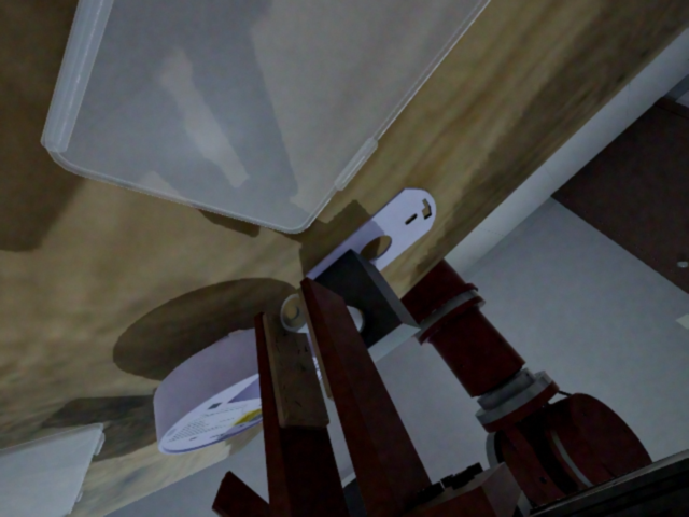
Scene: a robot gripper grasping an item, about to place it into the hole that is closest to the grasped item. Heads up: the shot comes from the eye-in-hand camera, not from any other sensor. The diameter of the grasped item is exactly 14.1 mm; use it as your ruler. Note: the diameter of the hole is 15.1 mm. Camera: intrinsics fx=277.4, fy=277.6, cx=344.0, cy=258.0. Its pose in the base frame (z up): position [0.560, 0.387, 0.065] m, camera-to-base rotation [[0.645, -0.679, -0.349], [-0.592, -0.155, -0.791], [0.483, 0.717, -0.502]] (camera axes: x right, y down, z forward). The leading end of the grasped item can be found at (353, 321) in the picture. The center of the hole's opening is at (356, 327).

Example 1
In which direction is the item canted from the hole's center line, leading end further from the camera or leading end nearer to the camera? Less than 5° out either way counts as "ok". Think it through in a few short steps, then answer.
Leading end at (353, 321)
30 mm back along its center line: (321, 316)
If it were straight, that would be at (323, 314)
The difference has a component of 1.5 px further from the camera
At about 1.98 px/mm, that's 1.5 / 1.98 = 0.8 mm
Its tail end leans asin(0.8 / 30) = 2° that way, so its leading end points nearer to the camera
Answer: ok

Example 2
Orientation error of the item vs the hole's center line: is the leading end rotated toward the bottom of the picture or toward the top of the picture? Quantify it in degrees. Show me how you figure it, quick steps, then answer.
Leading end at (353, 321)
30 mm back along its center line: (321, 316)
If it were straight, that would be at (323, 314)
The difference has a component of 2.0 px toward the bottom of the picture
At about 2.4 px/mm, that's 2.0 / 2.4 = 0.8 mm
Its tail end leans asin(0.8 / 30) = 2° that way, so its leading end points toward the top of the picture
Answer: 2° up

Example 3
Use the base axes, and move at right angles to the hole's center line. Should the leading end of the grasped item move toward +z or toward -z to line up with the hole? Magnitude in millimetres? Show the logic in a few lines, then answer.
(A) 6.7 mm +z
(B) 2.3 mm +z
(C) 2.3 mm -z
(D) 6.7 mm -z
Move toward the bottom of the picture ≈ 2.8 mm, along [-0.69, 0.14, 0.71]
Move further from the camera ≈ -0.4 mm, along [-0.69, 0.14, -0.71]
z: 2.8 × 0.71 + -0.4 × -0.71 = 2.3 mm
Answer: B

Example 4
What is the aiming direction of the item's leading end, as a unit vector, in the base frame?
[-0.16, -0.99, 0.00]

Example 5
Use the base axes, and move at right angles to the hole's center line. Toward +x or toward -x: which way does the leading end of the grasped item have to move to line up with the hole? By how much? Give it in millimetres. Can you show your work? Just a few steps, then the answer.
Move toward the bottom of the picture ≈ 2.8 mm, along [-0.69, 0.14, 0.71]
Move further from the camera ≈ -0.4 mm, along [-0.69, 0.14, -0.71]
x: 2.8 × -0.69 + -0.4 × -0.69 = -1.7 mm
Answer: 1.7 mm -x

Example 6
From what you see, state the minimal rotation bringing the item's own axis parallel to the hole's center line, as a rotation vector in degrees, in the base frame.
[0, 0, -2]

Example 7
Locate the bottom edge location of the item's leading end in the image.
(350, 335)

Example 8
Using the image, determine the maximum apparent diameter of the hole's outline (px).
29

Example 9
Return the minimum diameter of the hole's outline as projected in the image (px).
26

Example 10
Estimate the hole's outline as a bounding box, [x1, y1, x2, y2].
[343, 313, 369, 342]

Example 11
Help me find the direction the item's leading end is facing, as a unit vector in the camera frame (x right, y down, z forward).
[0.48, 0.26, 0.84]

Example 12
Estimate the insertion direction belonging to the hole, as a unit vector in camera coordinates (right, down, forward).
[0.46, 0.28, 0.84]

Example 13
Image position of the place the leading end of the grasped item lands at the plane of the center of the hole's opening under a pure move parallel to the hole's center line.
(356, 322)

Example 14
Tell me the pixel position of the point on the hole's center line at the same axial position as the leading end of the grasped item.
(352, 327)
